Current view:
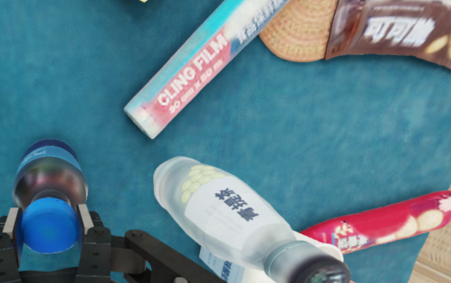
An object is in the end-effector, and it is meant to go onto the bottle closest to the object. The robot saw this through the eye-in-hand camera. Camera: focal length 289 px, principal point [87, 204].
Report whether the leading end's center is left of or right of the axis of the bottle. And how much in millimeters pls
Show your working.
Leading end at [49, 221], bottle at [50, 215]
Gap along the axis ≈ 14.7 mm
Pushed straight on, it lands at [50, 212]
Its miss has a component of 0.5 px left
Scale that way ≈ 1.48 px/mm
Offset = 0.5 / 1.48 = 0.3 mm
Answer: 0.3 mm left
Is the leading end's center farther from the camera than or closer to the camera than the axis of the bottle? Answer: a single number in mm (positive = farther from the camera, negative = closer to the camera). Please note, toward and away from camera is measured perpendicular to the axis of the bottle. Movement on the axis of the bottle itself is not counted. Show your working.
Leading end at [49, 221], bottle at [50, 215]
Gap along the axis ≈ 14.7 mm
Pushed straight on, it lands at [50, 212]
Its miss has a component of 2.6 px closer to the camera
Scale that way ≈ 1.35 px/mm
Offset = 2.6 / 1.35 = 1.9 mm
Answer: -1.9
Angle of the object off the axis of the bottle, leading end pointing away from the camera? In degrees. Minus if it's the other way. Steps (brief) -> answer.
If it were straight, the object would be seen about 25° from end-on
It's seen about 31° from end-on
Its back end leans 31 - 25 = 6° farther from the camera, so its leading end points closer to the camera
Answer: -6
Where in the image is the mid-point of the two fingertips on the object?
[49, 223]
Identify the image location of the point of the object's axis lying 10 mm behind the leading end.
[49, 230]
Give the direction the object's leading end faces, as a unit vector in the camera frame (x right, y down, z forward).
[-0.11, -0.47, 0.88]
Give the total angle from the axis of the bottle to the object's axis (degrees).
7
